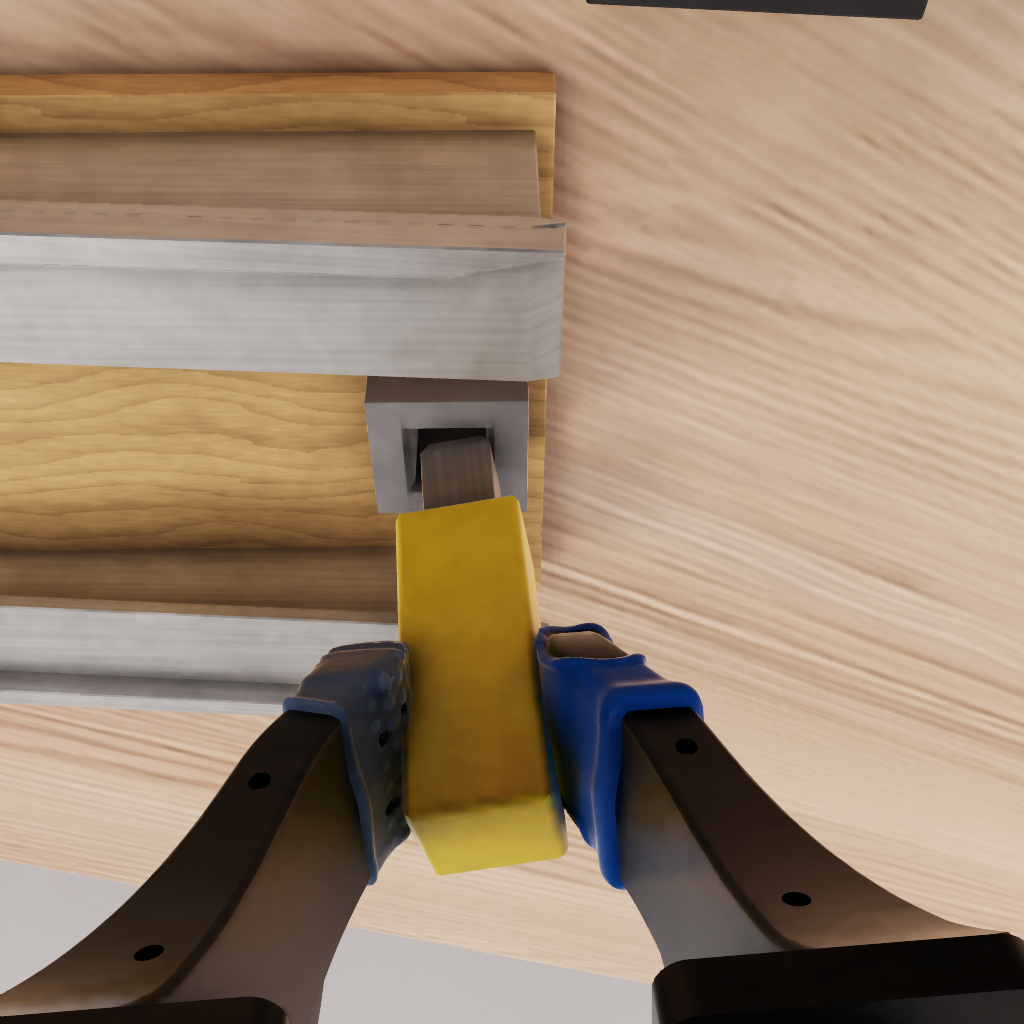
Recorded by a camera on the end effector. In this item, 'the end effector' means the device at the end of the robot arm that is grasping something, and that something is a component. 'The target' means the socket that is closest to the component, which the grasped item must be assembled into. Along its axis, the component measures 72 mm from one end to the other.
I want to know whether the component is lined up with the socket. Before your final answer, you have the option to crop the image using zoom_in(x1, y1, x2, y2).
zoom_in(260, 320, 600, 660)
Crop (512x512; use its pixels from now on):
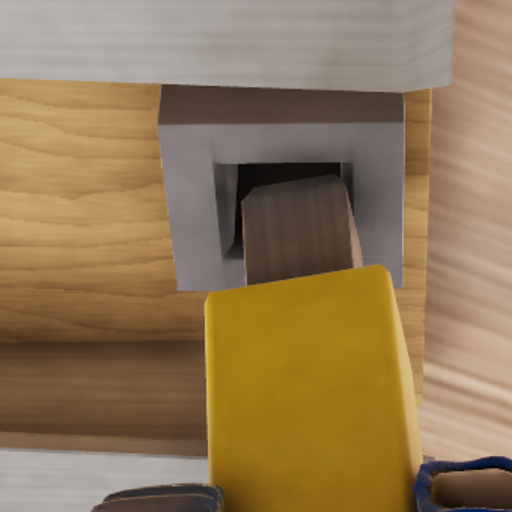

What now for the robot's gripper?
Tilt the component's back end 4.0 degrees left, pivoting on its leading end. Roll it 8.8 degrees clockwise, as seen from its back end. Move the component 2 mm left and 2 mm farther from the camera. Then slide it straight in.

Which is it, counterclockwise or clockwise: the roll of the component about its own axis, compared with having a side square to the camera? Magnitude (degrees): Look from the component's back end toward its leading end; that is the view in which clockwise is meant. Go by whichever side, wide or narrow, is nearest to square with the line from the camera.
Counterclockwise, 7.6 degrees
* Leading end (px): (301, 207)
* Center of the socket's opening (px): (285, 211)
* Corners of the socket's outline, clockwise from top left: (217, 166), (348, 165), (349, 255), (226, 256)
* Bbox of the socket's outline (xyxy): [217, 165, 349, 256]
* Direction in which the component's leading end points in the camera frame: [-0.09, -0.75, 0.66]
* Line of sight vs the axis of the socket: 45.1 degrees
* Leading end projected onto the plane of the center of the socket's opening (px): (301, 199)
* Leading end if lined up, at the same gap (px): (285, 220)
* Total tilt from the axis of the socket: 4.1 degrees
